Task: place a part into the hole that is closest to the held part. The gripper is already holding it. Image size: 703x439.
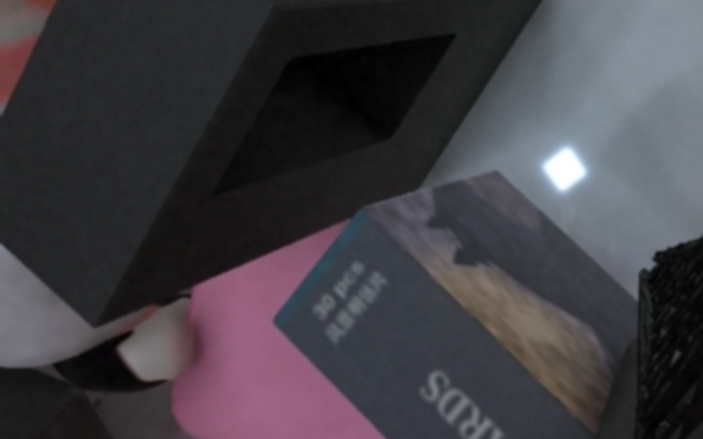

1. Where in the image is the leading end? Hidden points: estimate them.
(396, 234)
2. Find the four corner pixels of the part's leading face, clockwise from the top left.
(359, 204), (496, 166), (422, 256), (266, 321)
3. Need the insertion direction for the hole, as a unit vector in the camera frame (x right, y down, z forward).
[-0.77, -0.61, 0.18]
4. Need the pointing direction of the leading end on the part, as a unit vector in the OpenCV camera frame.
[-0.73, -0.66, 0.18]
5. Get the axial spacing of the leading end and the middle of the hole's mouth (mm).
22.9 mm
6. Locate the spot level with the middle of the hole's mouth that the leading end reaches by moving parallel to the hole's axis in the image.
(295, 149)
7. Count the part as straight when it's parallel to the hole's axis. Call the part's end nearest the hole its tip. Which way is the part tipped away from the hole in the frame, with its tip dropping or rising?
rising
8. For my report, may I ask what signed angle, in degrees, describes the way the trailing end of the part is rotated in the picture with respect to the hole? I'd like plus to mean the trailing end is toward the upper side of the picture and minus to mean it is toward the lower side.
-4.0°
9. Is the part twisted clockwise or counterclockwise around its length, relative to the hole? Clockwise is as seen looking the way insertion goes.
clockwise
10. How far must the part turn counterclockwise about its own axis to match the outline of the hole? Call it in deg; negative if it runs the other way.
5.4
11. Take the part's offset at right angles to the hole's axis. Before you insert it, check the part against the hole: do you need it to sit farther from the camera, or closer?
Farther
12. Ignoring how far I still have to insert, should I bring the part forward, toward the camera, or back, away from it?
I should bring it back.
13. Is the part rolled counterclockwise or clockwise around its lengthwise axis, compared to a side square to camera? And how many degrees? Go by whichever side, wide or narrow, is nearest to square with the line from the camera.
counterclockwise, 23.4°
